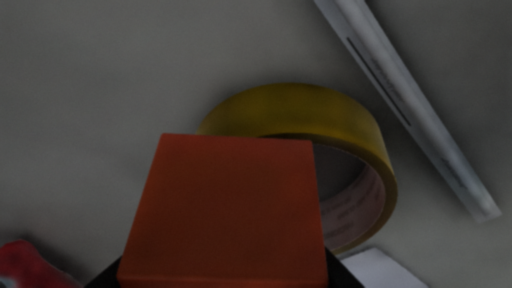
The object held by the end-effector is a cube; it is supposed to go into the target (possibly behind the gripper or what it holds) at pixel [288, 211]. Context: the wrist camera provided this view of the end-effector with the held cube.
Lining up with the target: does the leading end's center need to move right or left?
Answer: right
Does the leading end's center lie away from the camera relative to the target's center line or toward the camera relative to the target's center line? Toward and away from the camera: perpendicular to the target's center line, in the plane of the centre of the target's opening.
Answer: toward
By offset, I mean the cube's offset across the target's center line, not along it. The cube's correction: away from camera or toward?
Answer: Away from the camera.
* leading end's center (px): x=235, y=186
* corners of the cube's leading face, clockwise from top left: x=161, y=131, x=312, y=138, x=292, y=228, x=174, y=224
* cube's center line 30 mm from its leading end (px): x=230, y=261
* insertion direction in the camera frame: [0.00, -0.67, 0.74]
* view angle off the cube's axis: 49.5 deg
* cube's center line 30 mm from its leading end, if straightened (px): x=230, y=261
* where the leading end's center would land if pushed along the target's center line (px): x=235, y=176
